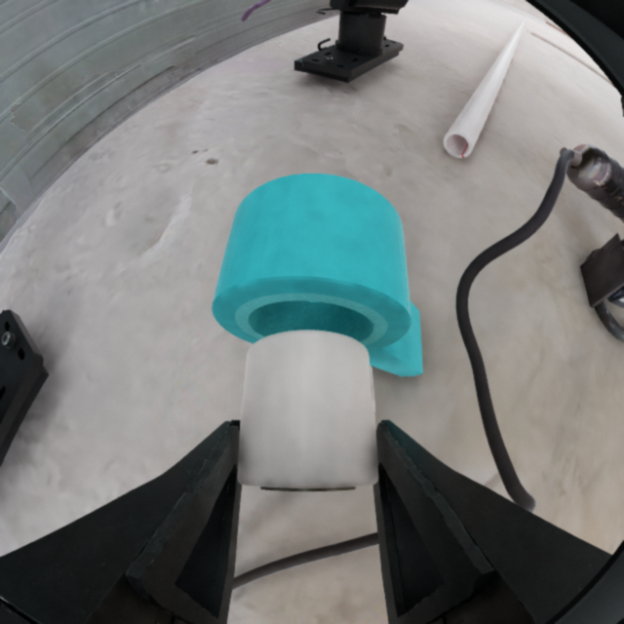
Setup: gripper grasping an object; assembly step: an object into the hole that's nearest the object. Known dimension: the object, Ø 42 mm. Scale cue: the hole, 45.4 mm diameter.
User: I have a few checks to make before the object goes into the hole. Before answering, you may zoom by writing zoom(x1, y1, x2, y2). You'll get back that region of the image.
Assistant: zoom(170, 260, 480, 570)
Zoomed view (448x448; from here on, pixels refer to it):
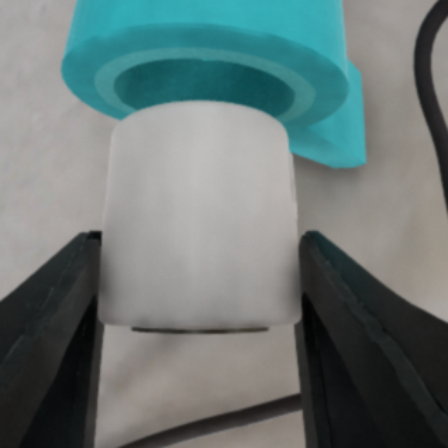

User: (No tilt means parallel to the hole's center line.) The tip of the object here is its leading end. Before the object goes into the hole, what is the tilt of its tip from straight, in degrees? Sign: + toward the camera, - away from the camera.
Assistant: -8°

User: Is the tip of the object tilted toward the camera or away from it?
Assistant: away

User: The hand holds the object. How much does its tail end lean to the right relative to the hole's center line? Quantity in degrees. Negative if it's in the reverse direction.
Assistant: 4

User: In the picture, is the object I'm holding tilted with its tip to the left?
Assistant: Yes

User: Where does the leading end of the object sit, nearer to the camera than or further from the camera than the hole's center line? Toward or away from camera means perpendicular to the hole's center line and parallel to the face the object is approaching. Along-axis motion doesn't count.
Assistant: Nearer

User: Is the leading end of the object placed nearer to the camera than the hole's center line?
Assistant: Yes

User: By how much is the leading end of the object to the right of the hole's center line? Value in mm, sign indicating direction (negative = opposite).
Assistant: -0.1

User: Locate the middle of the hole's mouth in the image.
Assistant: (203, 98)

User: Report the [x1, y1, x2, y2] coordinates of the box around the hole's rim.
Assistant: [113, 58, 295, 125]

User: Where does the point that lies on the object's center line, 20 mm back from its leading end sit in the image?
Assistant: (199, 222)

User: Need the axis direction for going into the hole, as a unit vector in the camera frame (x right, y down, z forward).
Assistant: [0.07, -0.91, 0.40]

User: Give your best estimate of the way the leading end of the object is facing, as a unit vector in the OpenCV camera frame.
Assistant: [0.00, -0.85, 0.53]

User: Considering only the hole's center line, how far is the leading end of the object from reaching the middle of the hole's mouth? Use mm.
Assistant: 11.6 mm

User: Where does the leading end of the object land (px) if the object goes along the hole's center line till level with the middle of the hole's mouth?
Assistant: (203, 94)
